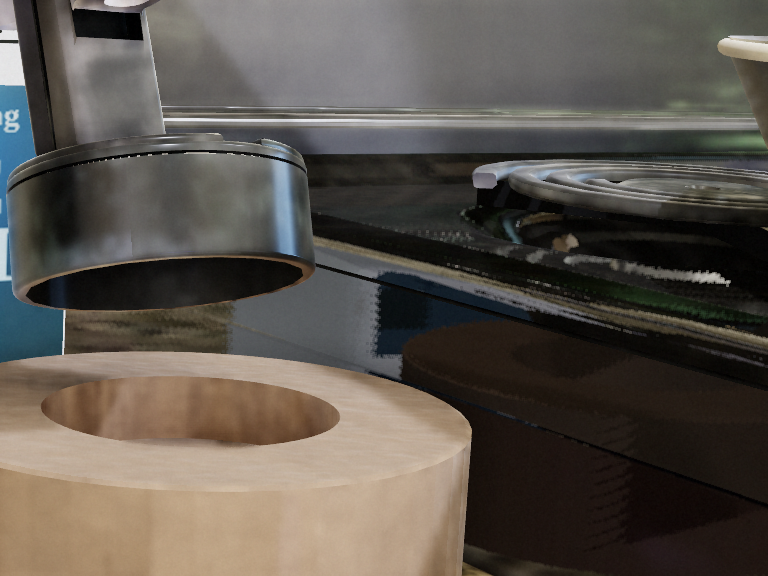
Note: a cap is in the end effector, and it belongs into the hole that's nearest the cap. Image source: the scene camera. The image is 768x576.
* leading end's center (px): (166, 285)
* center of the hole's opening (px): (192, 409)
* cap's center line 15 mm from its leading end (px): (159, 206)
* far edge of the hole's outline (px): (192, 376)
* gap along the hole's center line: 24 mm
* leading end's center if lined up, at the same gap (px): (197, 282)
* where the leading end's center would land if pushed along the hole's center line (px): (160, 414)
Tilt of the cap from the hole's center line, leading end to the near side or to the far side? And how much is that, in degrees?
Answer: 20° to the near side
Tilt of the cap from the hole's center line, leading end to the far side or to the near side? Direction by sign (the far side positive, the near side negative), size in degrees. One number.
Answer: -20
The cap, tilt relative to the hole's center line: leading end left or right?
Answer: right
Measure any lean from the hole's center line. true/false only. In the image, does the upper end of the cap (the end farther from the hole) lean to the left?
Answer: true
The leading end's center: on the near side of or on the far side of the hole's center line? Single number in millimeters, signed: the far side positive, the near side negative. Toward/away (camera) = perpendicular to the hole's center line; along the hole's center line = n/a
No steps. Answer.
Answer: -5
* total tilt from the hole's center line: 21°
